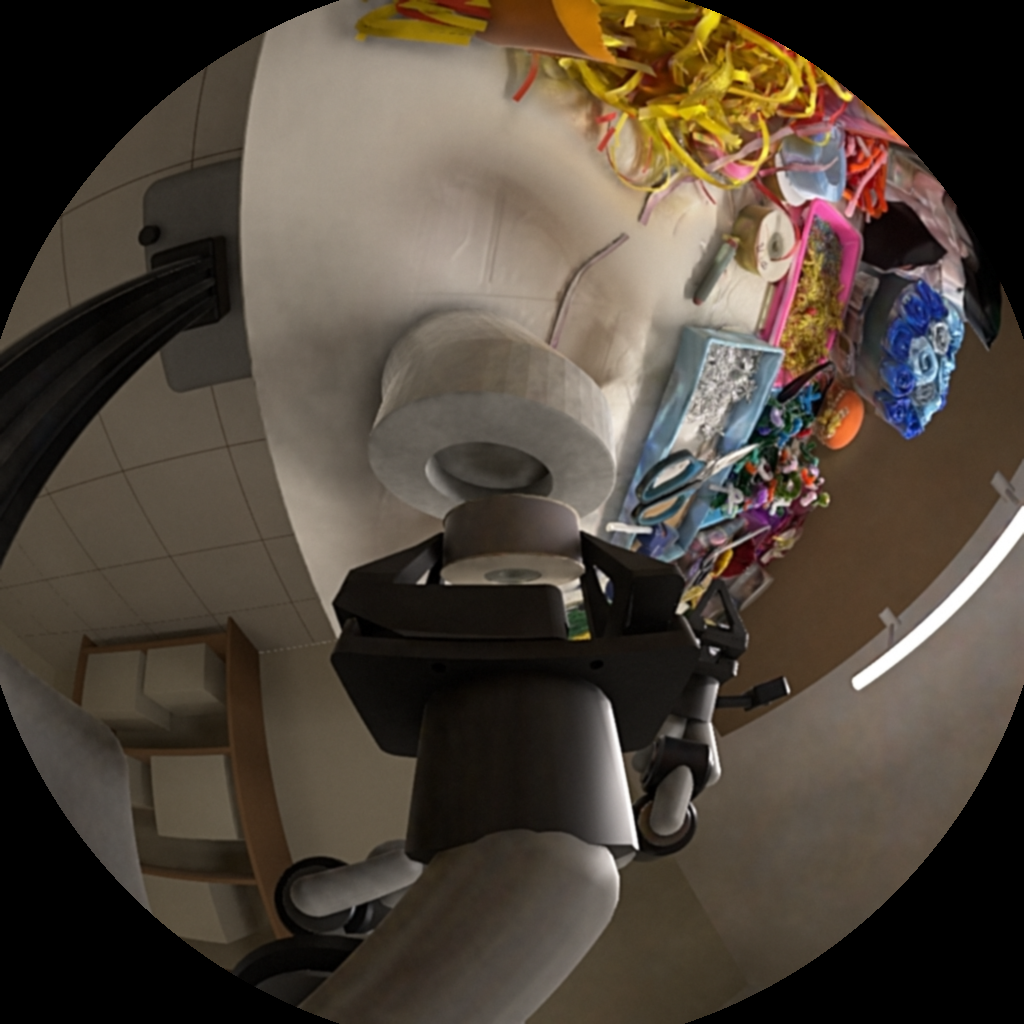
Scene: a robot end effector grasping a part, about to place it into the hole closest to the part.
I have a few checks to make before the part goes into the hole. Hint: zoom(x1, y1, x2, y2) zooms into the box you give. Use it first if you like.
zoom(400, 330, 720, 650)
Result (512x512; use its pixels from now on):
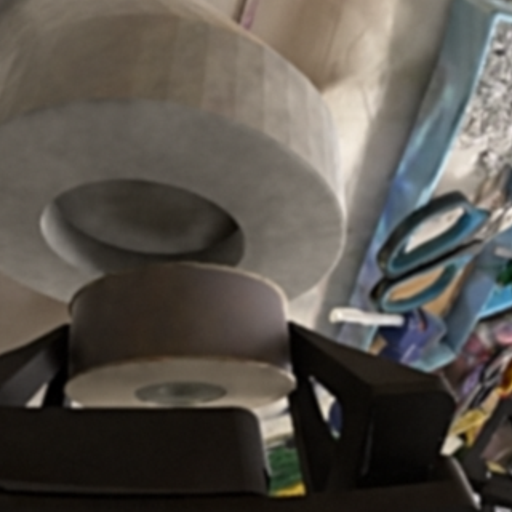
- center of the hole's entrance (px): (142, 241)
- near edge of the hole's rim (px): (146, 180)

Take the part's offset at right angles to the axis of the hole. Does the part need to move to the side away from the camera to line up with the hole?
Yes

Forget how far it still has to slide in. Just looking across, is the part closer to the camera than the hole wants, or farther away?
closer
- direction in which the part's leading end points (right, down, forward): [-0.02, -0.91, 0.41]
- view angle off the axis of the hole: 60 deg
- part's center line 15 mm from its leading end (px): (179, 357)
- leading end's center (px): (178, 312)

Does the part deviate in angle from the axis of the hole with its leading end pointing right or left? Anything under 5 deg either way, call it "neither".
left
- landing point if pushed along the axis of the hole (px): (185, 239)
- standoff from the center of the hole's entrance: 26.8 mm

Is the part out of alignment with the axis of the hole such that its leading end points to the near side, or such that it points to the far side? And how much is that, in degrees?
near side, 1 deg
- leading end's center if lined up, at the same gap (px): (132, 312)
